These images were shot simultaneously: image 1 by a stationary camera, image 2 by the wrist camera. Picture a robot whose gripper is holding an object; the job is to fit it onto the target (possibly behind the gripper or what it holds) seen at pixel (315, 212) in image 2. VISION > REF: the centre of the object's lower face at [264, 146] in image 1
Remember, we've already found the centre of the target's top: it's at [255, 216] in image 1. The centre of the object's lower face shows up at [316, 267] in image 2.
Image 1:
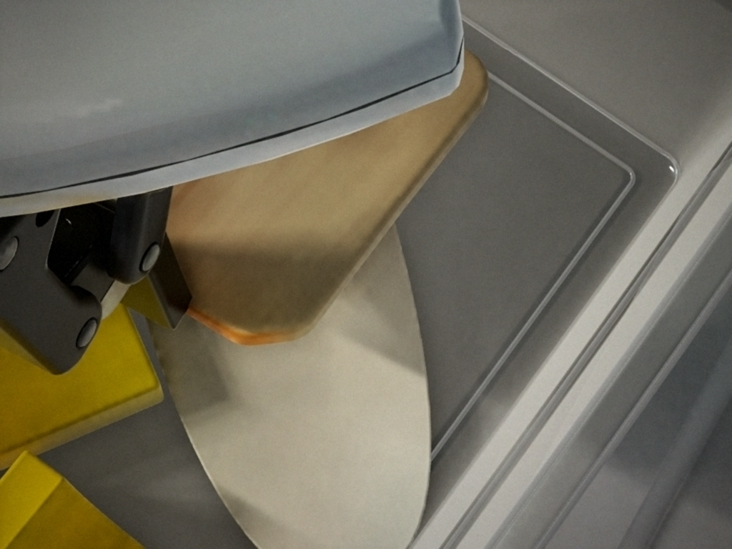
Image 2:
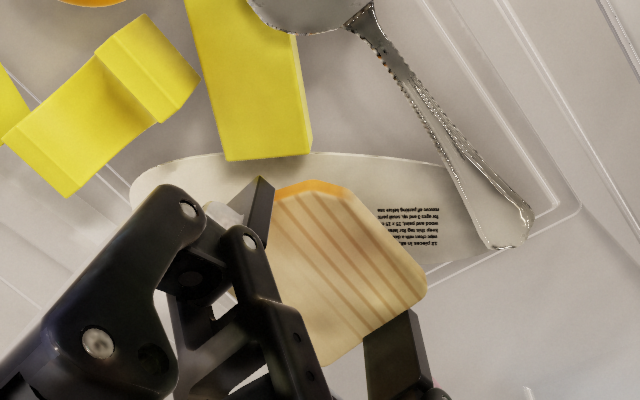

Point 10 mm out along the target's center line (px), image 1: [253, 200]
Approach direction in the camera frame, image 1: [-0.01, 0.29, 0.96]
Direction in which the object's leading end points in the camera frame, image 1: [0.00, 0.31, 0.95]
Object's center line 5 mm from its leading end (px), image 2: [315, 276]
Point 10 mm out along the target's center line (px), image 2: [313, 226]
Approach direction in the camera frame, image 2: [0.09, -0.53, 0.84]
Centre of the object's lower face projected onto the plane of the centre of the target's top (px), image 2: [323, 220]
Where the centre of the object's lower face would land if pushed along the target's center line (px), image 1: [269, 196]

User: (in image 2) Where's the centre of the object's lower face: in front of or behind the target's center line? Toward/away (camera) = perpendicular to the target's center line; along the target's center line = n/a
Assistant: Behind

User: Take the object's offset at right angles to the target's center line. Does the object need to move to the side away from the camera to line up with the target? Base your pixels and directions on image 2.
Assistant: No

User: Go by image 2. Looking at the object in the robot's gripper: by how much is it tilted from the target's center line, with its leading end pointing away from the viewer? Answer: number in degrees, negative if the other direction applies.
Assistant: 0

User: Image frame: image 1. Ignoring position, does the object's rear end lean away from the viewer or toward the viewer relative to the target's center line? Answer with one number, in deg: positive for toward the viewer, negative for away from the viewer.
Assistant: -1

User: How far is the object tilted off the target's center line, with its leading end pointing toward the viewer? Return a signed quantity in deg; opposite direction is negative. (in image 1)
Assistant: 1
